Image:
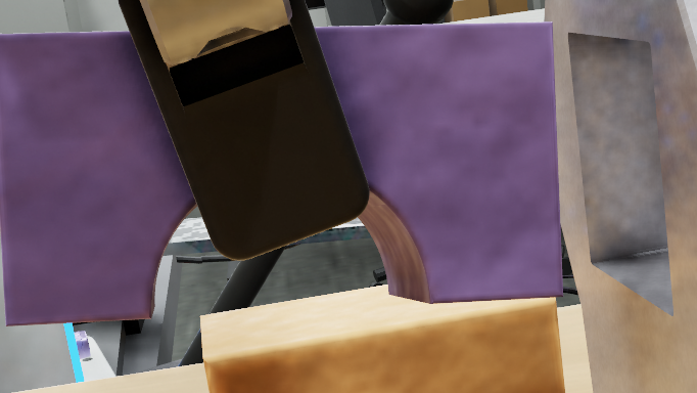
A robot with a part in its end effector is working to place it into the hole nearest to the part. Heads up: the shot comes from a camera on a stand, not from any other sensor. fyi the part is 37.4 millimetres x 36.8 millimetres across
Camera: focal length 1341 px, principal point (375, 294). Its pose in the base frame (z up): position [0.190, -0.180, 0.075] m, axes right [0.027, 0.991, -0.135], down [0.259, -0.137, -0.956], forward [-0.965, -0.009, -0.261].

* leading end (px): (524, 167)
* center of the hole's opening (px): (617, 165)
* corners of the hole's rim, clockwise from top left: (567, 32), (650, 42), (674, 317), (590, 263)
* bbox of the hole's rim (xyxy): [567, 32, 674, 317]
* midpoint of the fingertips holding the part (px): (284, 208)
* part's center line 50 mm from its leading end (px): (187, 180)
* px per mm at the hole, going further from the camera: 2.1
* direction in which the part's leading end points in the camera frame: [0.99, -0.05, 0.15]
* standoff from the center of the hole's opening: 14.0 mm
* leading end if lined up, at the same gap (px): (527, 180)
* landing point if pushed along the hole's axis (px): (614, 152)

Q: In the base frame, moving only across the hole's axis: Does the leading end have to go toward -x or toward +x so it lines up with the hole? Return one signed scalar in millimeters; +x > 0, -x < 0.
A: 0.9

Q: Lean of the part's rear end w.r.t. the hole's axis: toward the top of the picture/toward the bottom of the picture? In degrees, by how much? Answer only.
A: up, 6.9°

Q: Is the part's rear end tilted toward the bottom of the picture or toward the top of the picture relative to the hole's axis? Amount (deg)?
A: up, 6.9°

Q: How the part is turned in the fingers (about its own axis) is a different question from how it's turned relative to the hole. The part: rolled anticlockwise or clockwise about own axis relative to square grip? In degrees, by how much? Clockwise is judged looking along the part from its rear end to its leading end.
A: anticlockwise, 13.7°

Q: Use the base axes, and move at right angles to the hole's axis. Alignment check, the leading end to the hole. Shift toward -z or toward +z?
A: -z

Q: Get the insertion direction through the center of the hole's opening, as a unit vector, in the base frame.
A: [-0.13, 0.99, 0.00]

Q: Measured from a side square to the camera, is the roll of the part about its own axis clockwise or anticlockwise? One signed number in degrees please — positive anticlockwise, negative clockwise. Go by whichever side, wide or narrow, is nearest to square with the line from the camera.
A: 2.8

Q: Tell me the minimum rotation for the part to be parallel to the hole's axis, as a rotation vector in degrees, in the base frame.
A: [7, 1, 0]

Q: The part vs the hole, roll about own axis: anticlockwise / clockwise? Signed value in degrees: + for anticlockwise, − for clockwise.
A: 10.8

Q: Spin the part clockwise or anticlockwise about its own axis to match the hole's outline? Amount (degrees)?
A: clockwise, 10.8°

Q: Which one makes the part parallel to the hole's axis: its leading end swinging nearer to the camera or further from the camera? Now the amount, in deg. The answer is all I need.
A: nearer, 1.3°

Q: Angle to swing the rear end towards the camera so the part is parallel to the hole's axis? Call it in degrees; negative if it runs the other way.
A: -1.3

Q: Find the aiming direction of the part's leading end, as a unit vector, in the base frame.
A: [-0.13, 0.98, -0.12]

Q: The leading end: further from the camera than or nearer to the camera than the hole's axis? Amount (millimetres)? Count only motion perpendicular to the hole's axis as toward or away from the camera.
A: further, 0.5 mm
